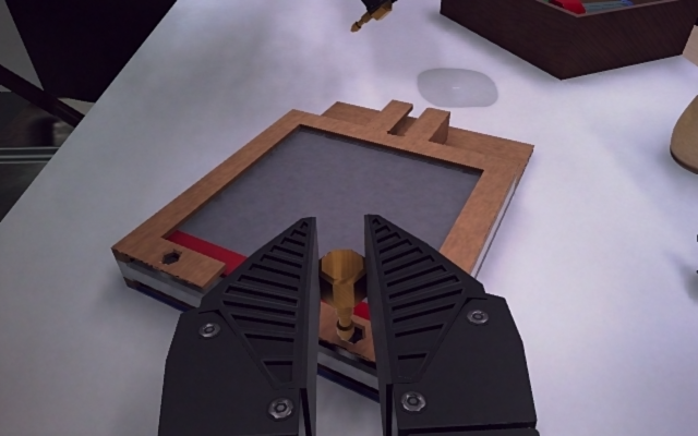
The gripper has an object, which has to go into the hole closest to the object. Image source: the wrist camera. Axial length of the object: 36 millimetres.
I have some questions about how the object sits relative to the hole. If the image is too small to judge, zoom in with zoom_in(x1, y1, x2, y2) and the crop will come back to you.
zoom_in(290, 270, 400, 380)
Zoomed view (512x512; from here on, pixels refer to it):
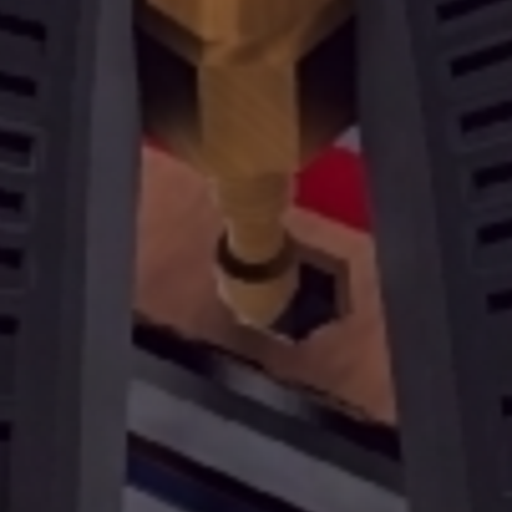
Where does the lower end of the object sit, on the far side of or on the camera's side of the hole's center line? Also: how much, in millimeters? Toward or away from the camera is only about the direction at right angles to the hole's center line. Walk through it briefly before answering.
Lower end at [259, 315], hole at [292, 289]
Gap along the axis ≈ 2.2 mm
Pushed straight in, it lands at [260, 334]
Its miss has a component of 43.2 px towards the camera
Scale that way ≈ 10.63 px/mm
Offset = 43.2 / 10.63 = 4.1 mm
=> 4.1 mm to the camera's side
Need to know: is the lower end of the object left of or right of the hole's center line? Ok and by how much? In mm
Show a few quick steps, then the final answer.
Lower end at [259, 315], hole at [292, 289]
Gap along the axis ≈ 2.2 mm
Pushed straight in, it lands at [260, 334]
Its miss has a component of 33.8 px left
Scale that way ≈ 12.98 px/mm
Offset = 33.8 / 12.98 = 2.6 mm
=> 2.6 mm left
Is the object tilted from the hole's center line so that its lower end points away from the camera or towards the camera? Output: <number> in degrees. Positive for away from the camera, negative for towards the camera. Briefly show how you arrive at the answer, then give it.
Lower end at [259, 315]
30 mm back along its center line: [245, 37]
If it were straight, that would be at [250, 39]
The difference has a component of 1.8 px away from the camera
At about 10.76 px/mm, that's 1.8 / 10.76 = 0.2 mm
Its top leans asin(0.2 / 30) = 0° that way
=> 0
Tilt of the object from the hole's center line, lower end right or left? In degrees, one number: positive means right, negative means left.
+1
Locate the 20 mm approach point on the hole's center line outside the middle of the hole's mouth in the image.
[289, 115]
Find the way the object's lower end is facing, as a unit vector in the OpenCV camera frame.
[0.03, 0.78, 0.63]
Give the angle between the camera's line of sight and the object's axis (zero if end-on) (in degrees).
38
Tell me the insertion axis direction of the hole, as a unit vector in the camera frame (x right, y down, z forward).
[0.02, 0.78, 0.63]
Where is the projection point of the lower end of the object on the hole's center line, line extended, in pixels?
[292, 271]
